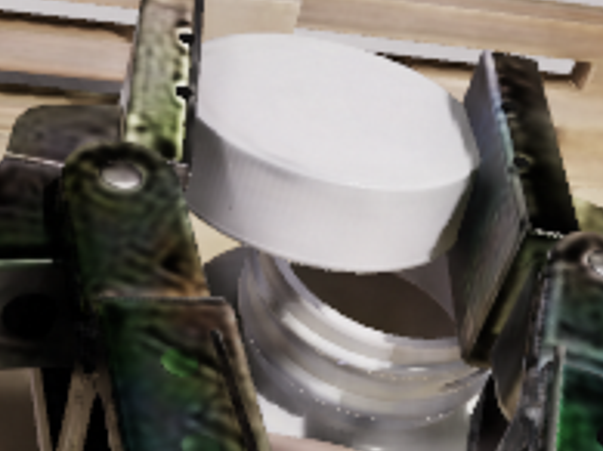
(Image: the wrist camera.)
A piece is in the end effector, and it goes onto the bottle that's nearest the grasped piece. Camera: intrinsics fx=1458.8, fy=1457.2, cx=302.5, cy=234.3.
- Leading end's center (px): (309, 184)
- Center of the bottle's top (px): (395, 247)
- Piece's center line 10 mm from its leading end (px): (329, 115)
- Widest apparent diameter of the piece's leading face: 315 px
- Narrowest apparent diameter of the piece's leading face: 147 px
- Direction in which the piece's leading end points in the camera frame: [-0.24, 0.83, 0.50]
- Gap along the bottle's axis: 6 mm
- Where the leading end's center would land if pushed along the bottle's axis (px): (299, 217)
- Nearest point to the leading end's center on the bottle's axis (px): (408, 214)
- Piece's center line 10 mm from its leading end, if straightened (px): (329, 124)
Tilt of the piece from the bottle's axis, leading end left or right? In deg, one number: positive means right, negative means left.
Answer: +3
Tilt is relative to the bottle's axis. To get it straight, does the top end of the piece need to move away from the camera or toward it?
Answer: Toward
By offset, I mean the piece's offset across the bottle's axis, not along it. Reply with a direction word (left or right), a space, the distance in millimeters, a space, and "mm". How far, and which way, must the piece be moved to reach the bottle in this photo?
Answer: right 13 mm
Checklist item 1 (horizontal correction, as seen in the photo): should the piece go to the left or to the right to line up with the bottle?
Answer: Right
